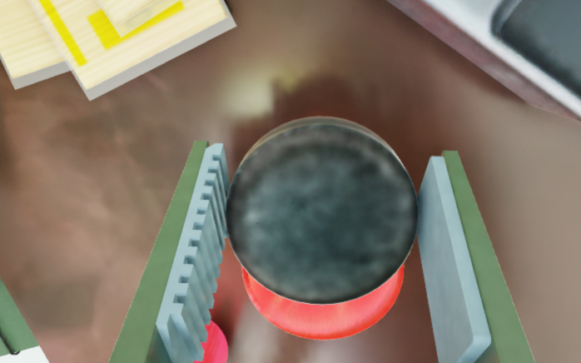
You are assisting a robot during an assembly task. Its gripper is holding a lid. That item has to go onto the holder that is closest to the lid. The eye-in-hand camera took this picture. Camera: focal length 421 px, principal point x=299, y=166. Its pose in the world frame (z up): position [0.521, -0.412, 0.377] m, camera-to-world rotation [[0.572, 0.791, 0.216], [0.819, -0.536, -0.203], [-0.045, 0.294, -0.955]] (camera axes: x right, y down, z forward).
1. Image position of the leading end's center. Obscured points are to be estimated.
x=320, y=205
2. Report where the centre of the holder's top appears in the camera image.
x=322, y=272
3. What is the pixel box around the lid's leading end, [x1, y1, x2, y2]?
[231, 116, 410, 283]
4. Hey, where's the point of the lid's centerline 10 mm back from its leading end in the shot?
x=320, y=218
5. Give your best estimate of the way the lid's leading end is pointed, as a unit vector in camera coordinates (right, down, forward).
[0.04, -0.28, 0.96]
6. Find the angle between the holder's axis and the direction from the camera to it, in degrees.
31°
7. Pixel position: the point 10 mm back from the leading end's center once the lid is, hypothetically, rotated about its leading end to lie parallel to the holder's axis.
x=320, y=219
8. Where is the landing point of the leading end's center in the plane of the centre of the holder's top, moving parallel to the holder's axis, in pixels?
x=320, y=203
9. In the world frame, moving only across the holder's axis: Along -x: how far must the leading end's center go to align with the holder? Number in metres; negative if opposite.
-0.0195
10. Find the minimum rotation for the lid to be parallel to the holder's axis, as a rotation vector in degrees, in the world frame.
[1, 1, 0]
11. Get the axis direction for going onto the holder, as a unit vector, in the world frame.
[0.00, 0.00, -1.00]
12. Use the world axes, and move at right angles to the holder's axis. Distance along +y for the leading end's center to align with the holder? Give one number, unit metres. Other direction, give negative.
-0.0126
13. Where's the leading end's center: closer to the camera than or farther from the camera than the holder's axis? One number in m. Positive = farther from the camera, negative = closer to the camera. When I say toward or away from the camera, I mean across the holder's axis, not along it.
-0.0232
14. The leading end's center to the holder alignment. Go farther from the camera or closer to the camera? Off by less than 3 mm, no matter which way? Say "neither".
farther
